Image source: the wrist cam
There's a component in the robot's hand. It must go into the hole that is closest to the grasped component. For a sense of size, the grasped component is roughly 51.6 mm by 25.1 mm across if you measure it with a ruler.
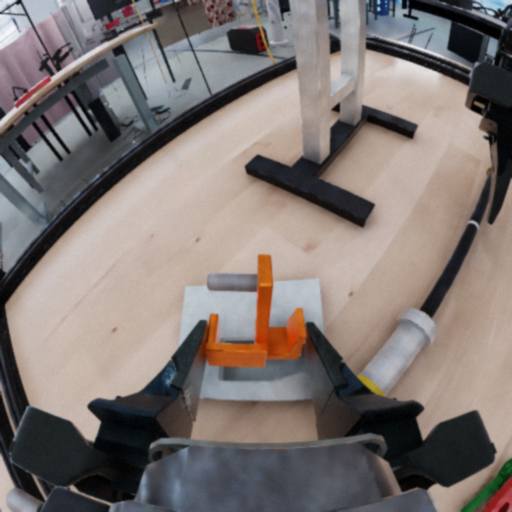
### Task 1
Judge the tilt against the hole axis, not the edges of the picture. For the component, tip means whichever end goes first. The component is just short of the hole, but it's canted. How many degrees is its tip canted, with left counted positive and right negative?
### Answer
+11°

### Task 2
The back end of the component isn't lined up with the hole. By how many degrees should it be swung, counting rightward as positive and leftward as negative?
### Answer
-11°

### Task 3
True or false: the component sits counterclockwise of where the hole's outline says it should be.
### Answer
True.

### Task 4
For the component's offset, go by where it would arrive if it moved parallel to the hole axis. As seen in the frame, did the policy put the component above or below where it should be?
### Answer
Above

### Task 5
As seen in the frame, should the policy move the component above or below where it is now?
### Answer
Below

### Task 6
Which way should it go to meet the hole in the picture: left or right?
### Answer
Right

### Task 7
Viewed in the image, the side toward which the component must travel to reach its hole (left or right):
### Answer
Right

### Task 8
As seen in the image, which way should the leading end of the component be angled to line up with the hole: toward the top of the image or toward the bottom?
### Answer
top
